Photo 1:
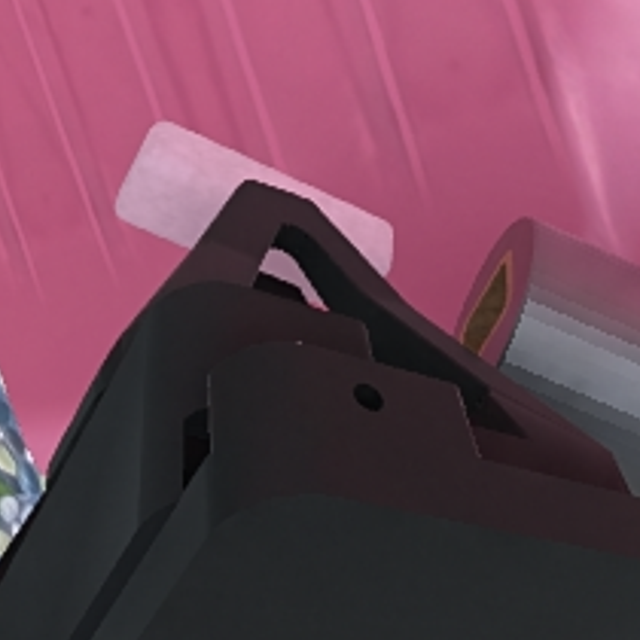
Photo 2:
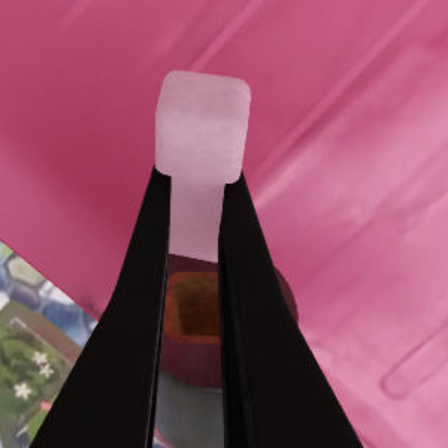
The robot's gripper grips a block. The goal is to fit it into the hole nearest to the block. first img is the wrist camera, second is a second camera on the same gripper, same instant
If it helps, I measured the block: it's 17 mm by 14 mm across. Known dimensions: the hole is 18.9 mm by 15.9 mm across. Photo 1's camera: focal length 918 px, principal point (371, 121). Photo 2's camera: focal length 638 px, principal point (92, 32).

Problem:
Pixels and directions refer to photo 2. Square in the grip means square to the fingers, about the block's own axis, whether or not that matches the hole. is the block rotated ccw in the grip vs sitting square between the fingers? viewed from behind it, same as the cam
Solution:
no

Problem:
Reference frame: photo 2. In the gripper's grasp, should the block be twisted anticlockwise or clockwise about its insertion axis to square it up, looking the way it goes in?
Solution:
Anticlockwise

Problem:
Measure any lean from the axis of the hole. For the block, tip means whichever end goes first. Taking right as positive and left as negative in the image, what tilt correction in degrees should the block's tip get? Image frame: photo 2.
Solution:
5°

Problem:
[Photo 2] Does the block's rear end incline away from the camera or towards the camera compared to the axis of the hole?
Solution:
towards

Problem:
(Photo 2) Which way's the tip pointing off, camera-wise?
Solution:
Away from the camera.

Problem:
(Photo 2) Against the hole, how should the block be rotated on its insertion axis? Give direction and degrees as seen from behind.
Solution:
Anticlockwise 7°

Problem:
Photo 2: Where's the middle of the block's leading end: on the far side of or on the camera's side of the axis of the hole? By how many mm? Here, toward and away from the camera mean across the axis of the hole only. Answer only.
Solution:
far side, 4.7 mm

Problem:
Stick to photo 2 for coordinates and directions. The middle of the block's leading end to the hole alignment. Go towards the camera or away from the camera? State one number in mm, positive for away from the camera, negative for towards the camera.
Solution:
-4.7

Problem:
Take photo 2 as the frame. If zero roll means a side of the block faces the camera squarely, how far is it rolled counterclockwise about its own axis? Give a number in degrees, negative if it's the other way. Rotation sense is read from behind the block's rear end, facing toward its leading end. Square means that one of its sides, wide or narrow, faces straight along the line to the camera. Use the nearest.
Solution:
-4

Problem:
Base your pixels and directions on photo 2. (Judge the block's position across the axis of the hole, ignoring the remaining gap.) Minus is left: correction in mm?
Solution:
2.9 mm

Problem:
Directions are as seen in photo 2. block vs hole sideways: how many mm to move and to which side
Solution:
2.9 mm, right
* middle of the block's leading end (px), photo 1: (376, 272)
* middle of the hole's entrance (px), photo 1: (484, 317)
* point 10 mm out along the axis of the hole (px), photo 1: (435, 296)
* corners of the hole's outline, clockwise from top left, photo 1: (506, 256), (507, 304), (461, 380), (464, 328)
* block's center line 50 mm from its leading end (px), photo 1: (132, 164)
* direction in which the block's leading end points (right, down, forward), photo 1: [0.88, 0.43, 0.22]
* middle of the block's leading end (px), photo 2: (193, 235)
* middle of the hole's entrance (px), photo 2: (211, 306)
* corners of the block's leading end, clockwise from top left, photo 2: (164, 206), (230, 218), (224, 267), (155, 253)
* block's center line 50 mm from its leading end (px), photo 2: (204, 94)
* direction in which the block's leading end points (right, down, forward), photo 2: [0.06, 0.74, 0.67]
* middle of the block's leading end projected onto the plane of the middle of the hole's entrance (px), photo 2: (198, 290)
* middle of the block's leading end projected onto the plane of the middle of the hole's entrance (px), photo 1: (477, 316)

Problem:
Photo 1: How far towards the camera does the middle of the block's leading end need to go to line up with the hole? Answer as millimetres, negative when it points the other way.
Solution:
5.5

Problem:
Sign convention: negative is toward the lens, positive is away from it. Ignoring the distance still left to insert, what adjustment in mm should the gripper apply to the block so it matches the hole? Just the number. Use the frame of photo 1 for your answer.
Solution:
-5.5
